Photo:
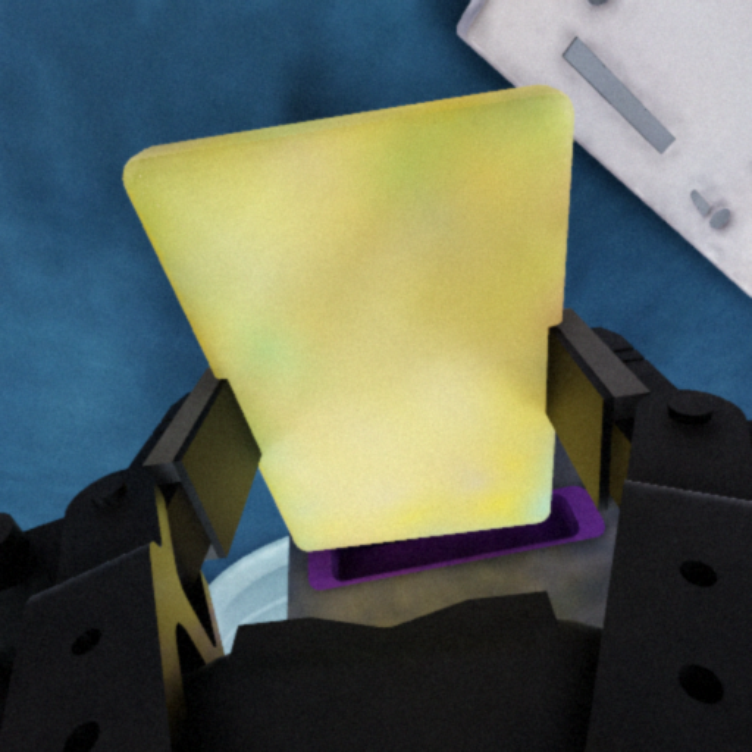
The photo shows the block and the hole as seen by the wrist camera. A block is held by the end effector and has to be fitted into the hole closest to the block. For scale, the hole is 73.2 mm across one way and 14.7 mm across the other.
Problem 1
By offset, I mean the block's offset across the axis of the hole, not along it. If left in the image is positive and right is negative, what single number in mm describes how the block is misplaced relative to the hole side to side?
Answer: +8 mm
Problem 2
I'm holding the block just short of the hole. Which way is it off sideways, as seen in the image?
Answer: Left.
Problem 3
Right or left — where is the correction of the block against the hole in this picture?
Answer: Right
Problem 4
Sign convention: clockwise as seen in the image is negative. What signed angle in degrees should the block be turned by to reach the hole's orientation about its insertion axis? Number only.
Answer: 5
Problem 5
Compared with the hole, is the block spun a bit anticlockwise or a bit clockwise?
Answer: clockwise
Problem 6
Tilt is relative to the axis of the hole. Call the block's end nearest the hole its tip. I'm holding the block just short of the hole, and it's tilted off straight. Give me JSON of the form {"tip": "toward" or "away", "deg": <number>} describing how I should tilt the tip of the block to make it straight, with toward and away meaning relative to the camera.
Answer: {"tip": "away", "deg": 5}
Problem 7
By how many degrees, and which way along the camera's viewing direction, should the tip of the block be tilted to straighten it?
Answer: 5° away from the camera
